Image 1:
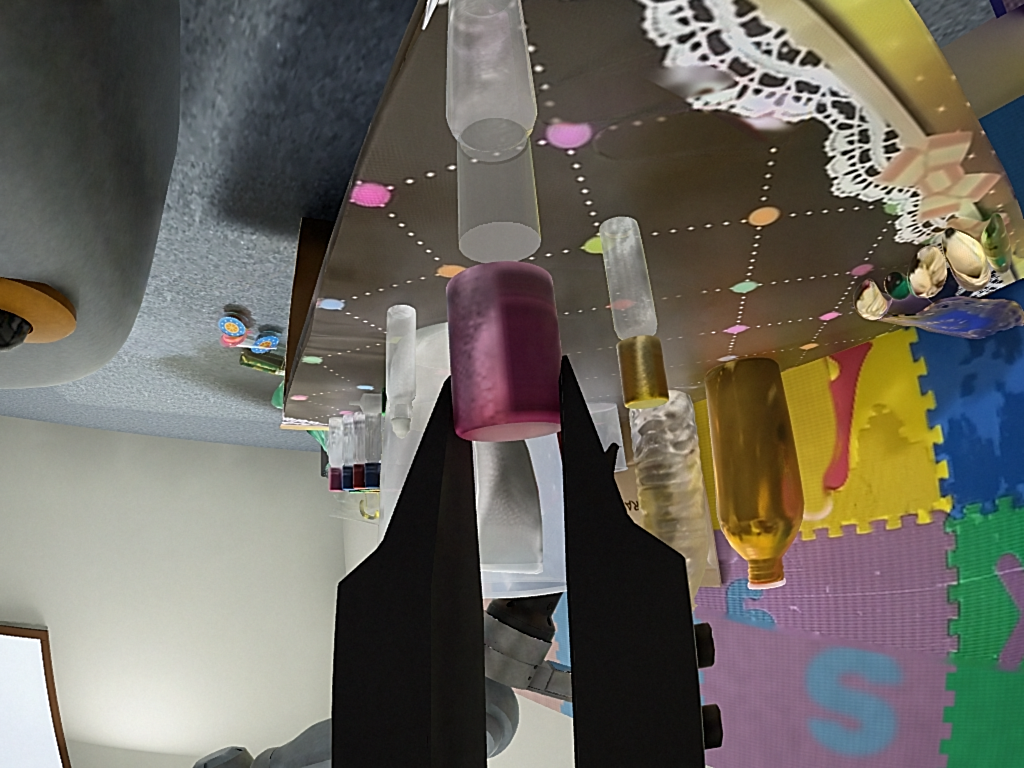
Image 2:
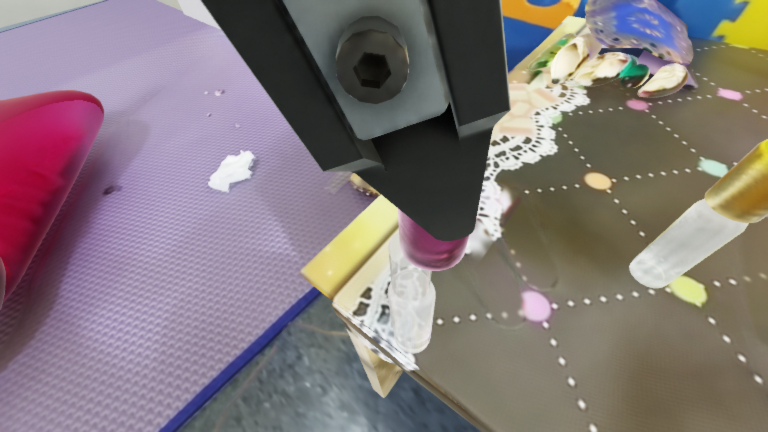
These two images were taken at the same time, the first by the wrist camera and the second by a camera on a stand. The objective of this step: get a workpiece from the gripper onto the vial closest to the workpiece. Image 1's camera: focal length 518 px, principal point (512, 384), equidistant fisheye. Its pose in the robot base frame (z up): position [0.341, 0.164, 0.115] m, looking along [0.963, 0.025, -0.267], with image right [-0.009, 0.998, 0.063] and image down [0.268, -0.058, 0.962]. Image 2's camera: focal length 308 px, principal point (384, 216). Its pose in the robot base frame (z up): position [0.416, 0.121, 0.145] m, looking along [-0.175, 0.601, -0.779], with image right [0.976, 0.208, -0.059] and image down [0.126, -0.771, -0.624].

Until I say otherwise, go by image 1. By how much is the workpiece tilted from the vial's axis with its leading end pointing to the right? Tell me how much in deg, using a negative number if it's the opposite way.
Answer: -2
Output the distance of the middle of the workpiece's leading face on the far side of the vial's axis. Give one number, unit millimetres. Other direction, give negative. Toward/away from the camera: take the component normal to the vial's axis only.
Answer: +5.5
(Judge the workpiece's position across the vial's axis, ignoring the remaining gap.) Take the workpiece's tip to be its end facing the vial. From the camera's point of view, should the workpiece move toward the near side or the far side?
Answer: Toward the near side.
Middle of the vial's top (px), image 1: (499, 244)
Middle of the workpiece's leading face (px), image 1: (499, 286)
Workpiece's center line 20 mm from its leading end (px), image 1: (510, 409)
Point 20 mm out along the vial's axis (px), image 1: (507, 369)
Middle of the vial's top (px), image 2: (411, 247)
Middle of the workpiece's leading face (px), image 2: (432, 242)
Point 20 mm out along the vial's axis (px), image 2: (412, 198)
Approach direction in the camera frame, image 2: [0.06, 0.62, 0.78]
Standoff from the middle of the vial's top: 4.5 mm
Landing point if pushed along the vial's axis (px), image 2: (431, 251)
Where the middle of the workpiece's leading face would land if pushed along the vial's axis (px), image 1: (497, 261)
